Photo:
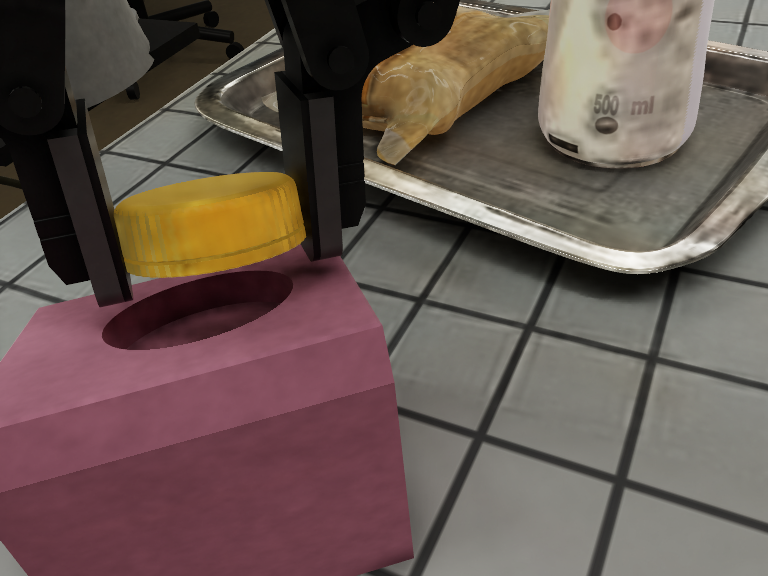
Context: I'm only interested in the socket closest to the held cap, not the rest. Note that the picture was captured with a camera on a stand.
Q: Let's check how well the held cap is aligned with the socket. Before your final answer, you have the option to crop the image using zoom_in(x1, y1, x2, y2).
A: zoom_in(80, 60, 500, 480)
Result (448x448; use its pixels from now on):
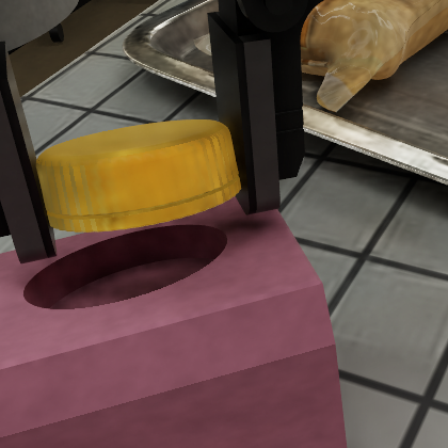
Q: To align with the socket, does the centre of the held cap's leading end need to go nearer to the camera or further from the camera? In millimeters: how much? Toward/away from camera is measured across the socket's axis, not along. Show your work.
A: Leading end at [146, 202], socket at [127, 262]
Gap along the axis ≈ 10.9 mm
Pushed straight in, it lands at [160, 250]
Its miss has a component of 2.3 px further from the camera
Scale that way ≈ 1.45 px/mm
Offset = 2.3 / 1.45 = 1.6 mm
=> nearer, 1.6 mm
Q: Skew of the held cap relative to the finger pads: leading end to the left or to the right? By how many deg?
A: 0°
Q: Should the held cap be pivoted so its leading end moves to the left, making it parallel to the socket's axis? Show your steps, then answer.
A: Leading end at [146, 202]
10 mm back along its center line: [136, 155]
If it were straight, that would be at [133, 156]
The difference has a component of 3.4 px to the right
At about 5.02 px/mm, that's 3.4 / 5.02 = 0.7 mm
Its back end leans asin(0.7 / 10) = 4° that way, so its leading end points to the left
=> no
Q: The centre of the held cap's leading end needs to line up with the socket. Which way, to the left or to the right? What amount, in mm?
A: left, 7.2 mm
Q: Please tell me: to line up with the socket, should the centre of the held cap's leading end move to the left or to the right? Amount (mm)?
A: left, 7.2 mm
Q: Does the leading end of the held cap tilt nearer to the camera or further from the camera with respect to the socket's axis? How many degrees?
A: nearer, 1°
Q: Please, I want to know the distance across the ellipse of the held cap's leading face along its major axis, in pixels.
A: 197 px
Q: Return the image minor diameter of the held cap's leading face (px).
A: 42 px
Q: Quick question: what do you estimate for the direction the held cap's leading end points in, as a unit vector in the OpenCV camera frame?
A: [0.13, 0.94, 0.30]
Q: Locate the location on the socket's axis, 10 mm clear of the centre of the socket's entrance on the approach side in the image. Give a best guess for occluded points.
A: [113, 217]
